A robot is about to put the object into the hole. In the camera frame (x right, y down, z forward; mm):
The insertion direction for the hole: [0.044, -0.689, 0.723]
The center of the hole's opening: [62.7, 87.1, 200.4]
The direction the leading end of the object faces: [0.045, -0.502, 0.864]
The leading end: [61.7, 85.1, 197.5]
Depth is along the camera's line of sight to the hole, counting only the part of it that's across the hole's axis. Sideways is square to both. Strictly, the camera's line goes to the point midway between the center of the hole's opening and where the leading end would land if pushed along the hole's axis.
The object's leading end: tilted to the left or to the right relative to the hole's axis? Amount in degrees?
Left, 4°
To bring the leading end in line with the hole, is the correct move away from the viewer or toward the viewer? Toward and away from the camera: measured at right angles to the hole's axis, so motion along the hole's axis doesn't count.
Away
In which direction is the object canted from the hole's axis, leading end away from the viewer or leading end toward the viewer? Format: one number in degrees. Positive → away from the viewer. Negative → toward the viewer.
13
